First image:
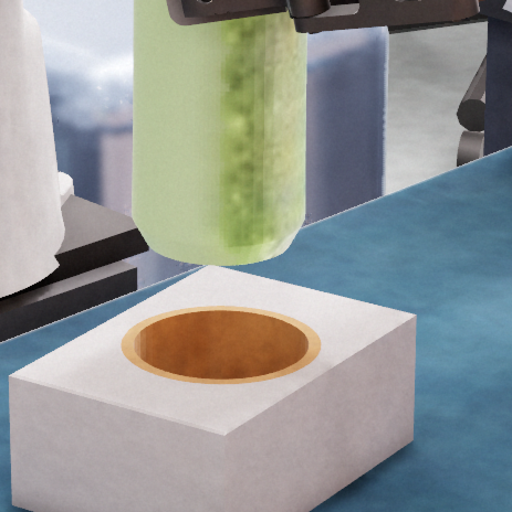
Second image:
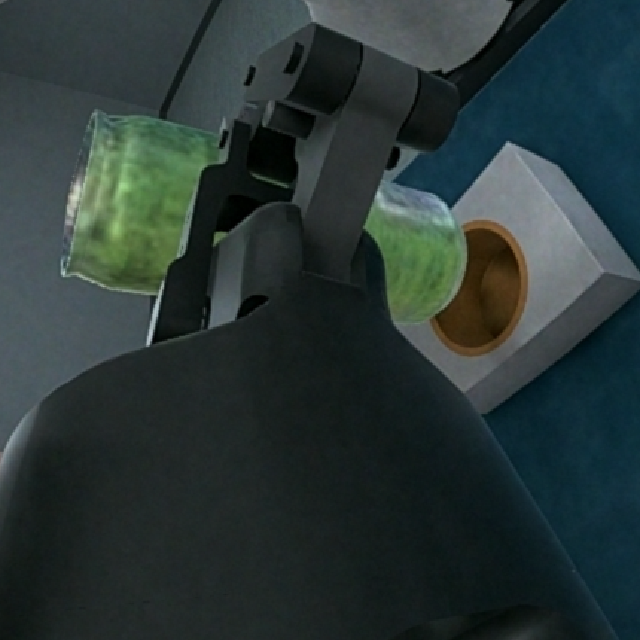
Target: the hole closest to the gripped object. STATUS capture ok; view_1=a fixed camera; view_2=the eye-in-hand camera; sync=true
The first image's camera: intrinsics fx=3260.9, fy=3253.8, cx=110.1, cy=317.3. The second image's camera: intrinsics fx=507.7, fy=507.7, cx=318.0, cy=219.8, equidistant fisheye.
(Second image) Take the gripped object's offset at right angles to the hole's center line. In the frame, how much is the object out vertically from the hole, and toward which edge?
8.6 mm, toward the top edge

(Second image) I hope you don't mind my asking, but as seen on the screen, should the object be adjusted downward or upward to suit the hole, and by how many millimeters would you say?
Downward, 8.6 mm

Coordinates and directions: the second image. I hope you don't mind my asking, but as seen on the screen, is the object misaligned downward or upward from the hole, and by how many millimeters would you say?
Upward, 8.6 mm
